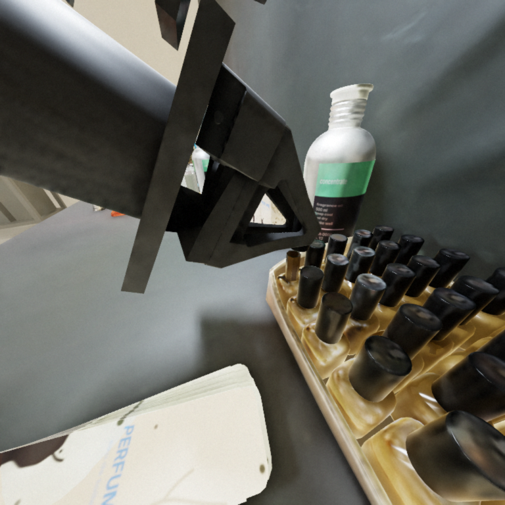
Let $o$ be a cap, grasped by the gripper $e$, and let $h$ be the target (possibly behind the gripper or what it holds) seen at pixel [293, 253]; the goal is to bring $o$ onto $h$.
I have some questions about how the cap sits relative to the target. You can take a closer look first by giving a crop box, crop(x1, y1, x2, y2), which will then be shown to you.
crop(250, 200, 350, 300)
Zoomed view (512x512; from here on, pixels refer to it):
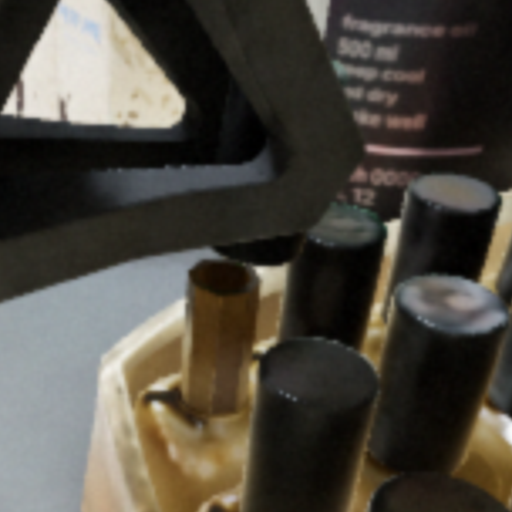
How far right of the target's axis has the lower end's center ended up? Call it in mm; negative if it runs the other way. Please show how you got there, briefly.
Lower end at x=250, y=243, target at x=224, y=275
Gap along the axis ≈ 6.6 mm
Pushed straight on, it lands at x=246, y=278
Its miss has a component of 22.9 px right
Scale that way ≈ 6.27 px/mm
Offset = 22.9 / 6.27 = 3.7 mm
Answer: 3.7
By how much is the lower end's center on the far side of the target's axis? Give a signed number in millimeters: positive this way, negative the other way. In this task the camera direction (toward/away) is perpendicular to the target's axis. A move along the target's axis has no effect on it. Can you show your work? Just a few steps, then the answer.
Lower end at x=250, y=243, target at x=224, y=275
Gap along the axis ≈ 6.6 mm
Pushed straight on, it lands at x=246, y=278
Its miss has a component of 0.5 px towards the camera
Scale that way ≈ 3.27 px/mm
Offset = 0.5 / 3.27 = 0.2 mm
Answer: -0.2
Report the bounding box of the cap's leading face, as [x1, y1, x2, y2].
[200, 220, 301, 269]
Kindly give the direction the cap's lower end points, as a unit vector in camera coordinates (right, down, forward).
[-0.05, 0.85, 0.53]
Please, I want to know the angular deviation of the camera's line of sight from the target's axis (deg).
57°
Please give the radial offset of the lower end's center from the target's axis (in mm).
3.7 mm
